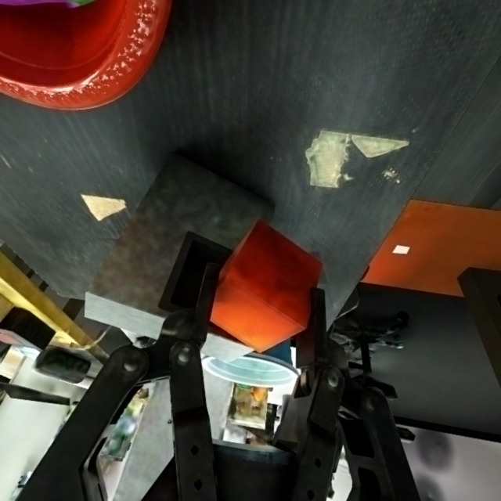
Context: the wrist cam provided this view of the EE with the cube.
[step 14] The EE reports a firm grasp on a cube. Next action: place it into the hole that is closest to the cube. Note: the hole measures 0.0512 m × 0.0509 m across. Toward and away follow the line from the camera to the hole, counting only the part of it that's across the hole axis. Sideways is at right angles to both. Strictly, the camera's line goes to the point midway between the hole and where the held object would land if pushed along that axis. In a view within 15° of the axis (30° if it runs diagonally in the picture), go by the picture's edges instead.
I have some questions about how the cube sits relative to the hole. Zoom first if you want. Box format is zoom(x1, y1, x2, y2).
zoom(120, 170, 390, 440)
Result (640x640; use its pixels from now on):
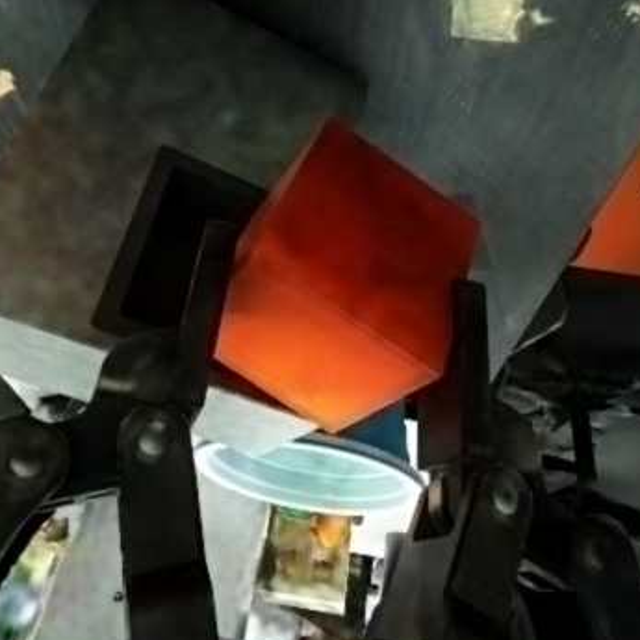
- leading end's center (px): x=290, y=315
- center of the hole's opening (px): x=232, y=266
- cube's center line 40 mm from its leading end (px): x=366, y=249
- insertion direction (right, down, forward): [-0.47, 0.50, 0.73]
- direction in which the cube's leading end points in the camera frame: [-0.46, 0.52, 0.72]
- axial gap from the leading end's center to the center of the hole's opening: 7 mm
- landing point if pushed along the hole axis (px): x=279, y=324
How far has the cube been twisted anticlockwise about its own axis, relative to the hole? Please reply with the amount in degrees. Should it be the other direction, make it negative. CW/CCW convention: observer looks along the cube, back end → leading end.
-14
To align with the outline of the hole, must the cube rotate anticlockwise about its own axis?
yes
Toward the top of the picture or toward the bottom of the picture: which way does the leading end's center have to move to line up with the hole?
up
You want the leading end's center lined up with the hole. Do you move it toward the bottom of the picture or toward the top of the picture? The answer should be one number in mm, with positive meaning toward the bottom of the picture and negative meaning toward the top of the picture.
-21
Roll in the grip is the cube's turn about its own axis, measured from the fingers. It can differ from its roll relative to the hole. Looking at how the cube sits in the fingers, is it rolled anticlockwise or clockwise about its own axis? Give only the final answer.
clockwise
